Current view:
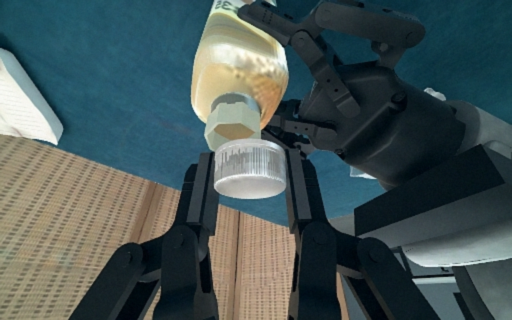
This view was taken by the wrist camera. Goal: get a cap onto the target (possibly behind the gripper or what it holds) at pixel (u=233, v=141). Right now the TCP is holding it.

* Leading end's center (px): [250, 157]
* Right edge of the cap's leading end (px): [284, 158]
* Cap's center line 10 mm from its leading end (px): [250, 174]
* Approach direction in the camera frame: [0.00, -0.82, 0.58]
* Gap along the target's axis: 8.1 mm
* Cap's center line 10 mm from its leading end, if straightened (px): [249, 173]
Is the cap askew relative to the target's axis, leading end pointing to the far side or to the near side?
Near side
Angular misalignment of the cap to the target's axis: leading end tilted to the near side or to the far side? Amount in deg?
Near side, 9°
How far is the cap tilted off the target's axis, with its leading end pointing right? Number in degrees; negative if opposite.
-2
